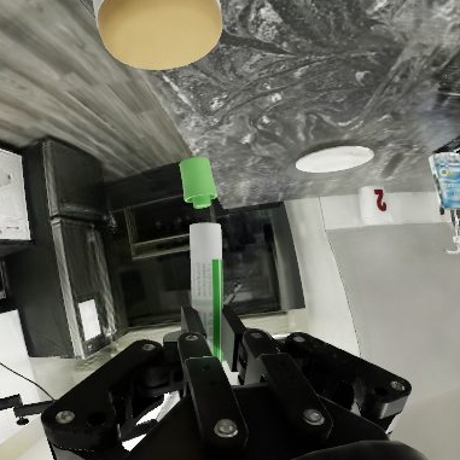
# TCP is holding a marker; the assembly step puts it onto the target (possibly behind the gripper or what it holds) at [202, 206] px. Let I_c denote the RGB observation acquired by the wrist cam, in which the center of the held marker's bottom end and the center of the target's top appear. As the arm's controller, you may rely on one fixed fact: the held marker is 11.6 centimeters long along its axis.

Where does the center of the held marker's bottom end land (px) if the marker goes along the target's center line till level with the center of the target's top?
[201, 205]

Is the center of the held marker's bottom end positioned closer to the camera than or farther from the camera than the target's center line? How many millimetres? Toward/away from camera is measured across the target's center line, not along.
Hard to tell from this view: probably between 8.0 mm closer and 8.0 mm farther. A closer look or another angle would help.

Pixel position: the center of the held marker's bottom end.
[205, 224]

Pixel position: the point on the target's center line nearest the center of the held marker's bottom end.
[206, 225]

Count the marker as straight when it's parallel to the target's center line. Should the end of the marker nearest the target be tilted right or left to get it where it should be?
left

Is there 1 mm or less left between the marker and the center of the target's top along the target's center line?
No

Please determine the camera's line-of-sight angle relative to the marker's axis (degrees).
81.8 degrees

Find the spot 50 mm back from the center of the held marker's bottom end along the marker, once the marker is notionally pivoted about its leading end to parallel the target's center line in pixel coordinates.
[218, 315]

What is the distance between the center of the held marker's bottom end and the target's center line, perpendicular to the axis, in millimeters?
4.8 mm
